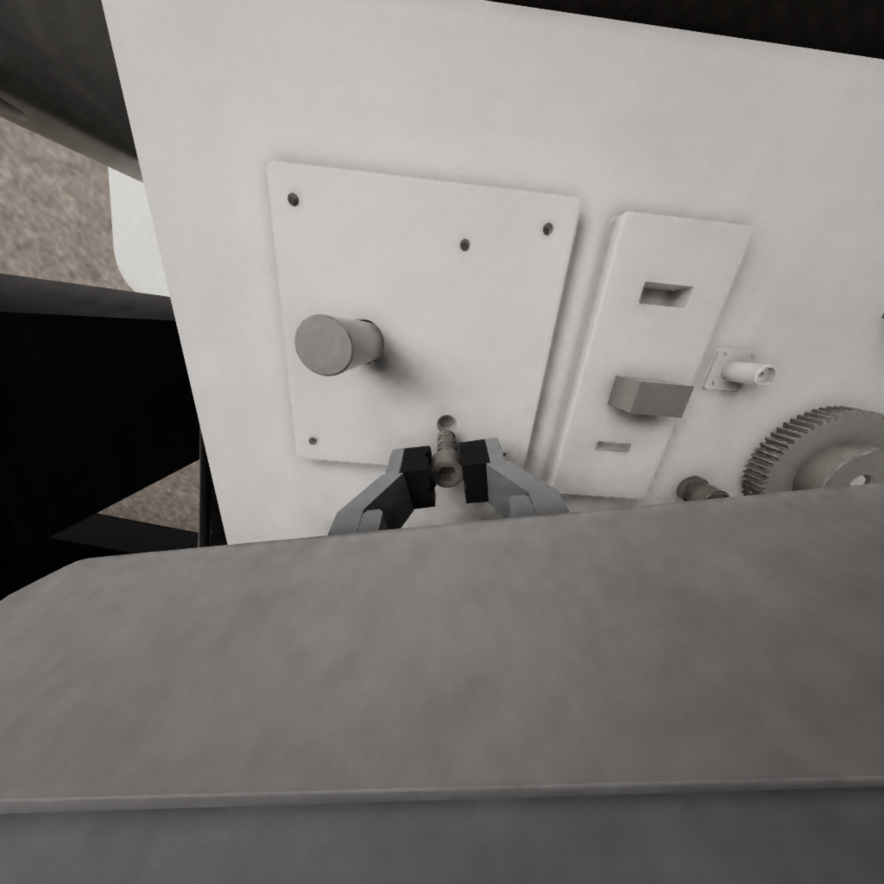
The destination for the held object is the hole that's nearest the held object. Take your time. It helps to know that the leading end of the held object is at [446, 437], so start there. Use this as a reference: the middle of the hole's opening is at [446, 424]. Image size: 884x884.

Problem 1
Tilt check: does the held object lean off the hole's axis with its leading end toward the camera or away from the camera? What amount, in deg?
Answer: Toward, 8°

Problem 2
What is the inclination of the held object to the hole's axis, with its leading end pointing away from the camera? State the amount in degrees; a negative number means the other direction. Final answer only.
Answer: -8
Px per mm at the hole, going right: 2.2

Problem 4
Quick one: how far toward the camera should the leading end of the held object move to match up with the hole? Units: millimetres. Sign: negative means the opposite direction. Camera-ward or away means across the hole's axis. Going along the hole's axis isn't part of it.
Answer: 5.1

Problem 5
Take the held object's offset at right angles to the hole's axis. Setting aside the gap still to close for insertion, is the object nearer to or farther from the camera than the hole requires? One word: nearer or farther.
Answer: farther
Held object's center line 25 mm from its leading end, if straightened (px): [448, 460]
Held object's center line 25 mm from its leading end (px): [447, 469]
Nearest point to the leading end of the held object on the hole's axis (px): [447, 426]

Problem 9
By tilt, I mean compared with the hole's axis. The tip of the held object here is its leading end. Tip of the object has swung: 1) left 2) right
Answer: 2

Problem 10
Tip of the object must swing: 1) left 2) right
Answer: 1
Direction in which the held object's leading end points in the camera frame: [0.01, -0.49, 0.87]
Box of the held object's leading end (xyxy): [437, 429, 455, 445]
